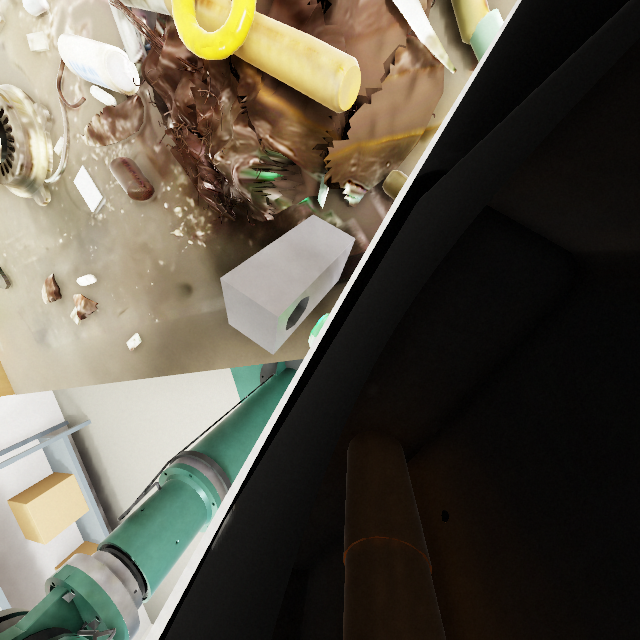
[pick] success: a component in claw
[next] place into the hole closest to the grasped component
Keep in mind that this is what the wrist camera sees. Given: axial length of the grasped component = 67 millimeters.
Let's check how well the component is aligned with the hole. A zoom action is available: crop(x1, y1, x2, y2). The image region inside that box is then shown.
crop(250, 270, 350, 370)
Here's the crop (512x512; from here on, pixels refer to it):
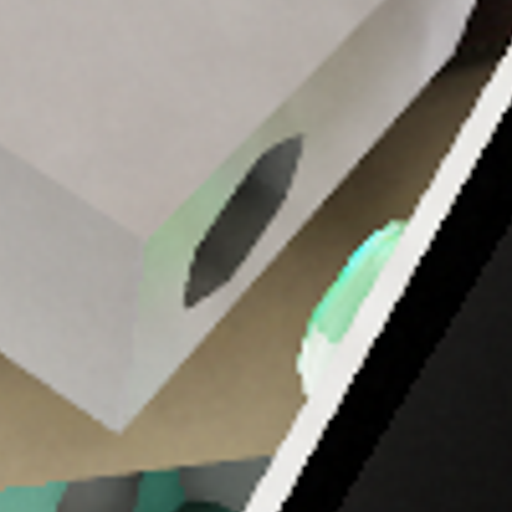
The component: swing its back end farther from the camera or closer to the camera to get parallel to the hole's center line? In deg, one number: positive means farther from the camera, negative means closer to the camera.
4
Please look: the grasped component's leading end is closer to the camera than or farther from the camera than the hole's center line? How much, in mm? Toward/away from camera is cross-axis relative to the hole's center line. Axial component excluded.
Can't tell exactly from this view: somewhere between 7.0 mm closer and 4.0 mm farther. I'd look again from closer, or from another side.
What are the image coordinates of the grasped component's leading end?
[342, 288]
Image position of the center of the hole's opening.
[244, 221]
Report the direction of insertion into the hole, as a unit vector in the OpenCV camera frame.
[-0.83, -0.54, 0.15]
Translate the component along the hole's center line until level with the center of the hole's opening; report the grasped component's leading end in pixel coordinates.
[244, 224]
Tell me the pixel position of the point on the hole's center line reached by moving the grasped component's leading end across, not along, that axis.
[343, 286]
